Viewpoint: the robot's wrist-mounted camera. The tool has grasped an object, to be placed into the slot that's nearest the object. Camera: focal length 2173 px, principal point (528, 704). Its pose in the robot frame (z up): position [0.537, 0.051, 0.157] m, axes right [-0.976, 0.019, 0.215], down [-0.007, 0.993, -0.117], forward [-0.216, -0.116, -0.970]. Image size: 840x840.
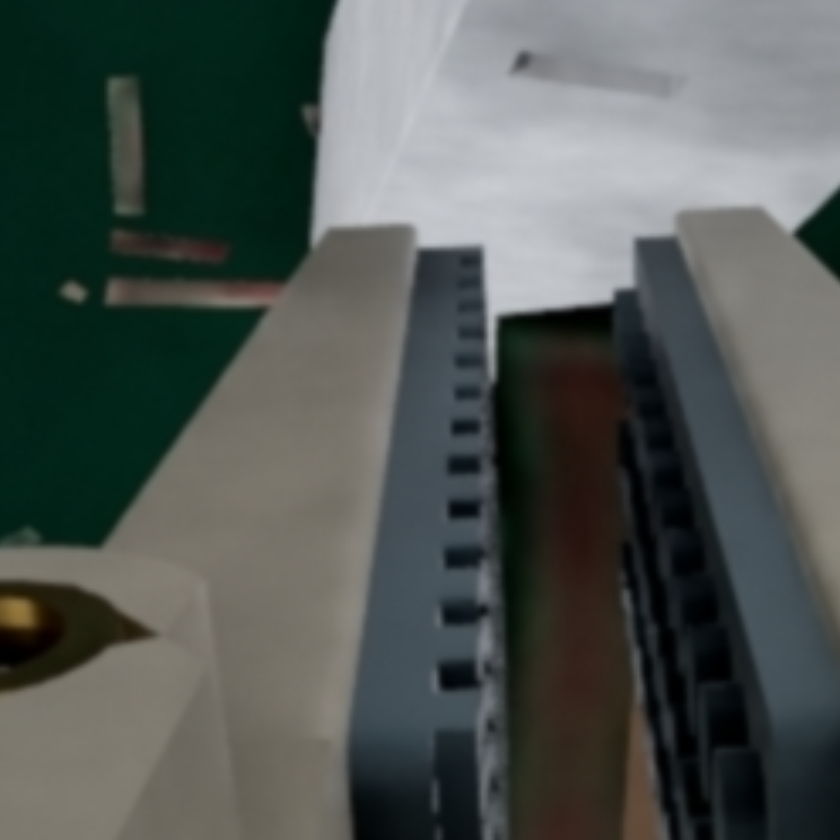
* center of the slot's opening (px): (598, 75)
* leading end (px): (577, 296)
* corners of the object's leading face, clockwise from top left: (496, 286), (658, 295), (656, 305), (497, 296)
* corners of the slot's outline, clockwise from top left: (520, 51), (690, 76), (673, 99), (507, 75)
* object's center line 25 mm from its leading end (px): (550, 806)
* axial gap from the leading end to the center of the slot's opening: 11 mm
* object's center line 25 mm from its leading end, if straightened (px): (549, 804)
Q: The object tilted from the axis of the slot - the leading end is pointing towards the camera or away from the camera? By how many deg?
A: towards, 6 deg
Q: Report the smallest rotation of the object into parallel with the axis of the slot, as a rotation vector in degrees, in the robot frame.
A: [5, 0, -1]
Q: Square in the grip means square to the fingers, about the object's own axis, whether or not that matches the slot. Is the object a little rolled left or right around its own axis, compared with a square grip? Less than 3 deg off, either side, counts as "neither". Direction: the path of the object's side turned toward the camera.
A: neither
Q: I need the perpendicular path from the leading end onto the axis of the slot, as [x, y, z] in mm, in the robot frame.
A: [-0.4, 0.0, 0.1]
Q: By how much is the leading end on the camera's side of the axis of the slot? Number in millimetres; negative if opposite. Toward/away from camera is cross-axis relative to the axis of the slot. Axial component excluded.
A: 0
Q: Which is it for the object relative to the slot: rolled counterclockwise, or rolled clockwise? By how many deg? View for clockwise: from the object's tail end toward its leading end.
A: counterclockwise, 12 deg
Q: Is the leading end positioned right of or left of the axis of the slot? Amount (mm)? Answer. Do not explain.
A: 0 mm
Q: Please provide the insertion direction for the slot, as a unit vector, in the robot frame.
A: [-0.08, -1.00, 0.00]
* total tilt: 6 deg
